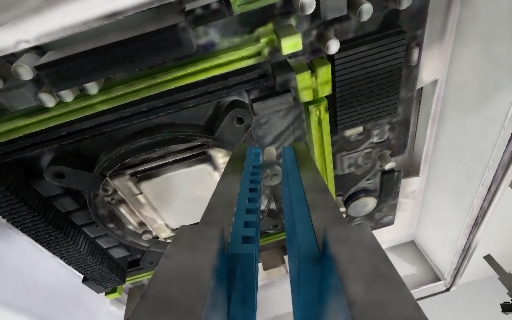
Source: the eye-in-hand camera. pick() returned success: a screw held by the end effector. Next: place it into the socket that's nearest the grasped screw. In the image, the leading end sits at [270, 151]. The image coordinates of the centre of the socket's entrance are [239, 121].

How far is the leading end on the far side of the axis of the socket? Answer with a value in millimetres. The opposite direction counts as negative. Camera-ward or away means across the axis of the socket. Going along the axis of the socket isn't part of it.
-1
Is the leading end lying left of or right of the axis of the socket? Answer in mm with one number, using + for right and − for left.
8
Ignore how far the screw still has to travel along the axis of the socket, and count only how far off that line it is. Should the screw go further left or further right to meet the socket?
left
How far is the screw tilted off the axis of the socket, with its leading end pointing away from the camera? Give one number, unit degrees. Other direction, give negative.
12
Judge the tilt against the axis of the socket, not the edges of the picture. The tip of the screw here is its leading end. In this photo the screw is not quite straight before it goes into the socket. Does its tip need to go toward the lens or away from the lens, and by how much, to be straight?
Toward the lens, 12°
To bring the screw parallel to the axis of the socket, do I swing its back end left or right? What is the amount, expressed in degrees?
Right, 9°
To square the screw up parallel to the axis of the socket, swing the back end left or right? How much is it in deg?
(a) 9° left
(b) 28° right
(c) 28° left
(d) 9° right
d
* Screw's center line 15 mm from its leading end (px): [270, 175]
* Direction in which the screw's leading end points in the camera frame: [0.04, -0.51, 0.86]
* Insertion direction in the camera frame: [-0.17, -0.64, 0.75]
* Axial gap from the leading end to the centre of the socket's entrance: 24 mm
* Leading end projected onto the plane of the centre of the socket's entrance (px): [257, 114]
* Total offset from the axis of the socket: 8 mm
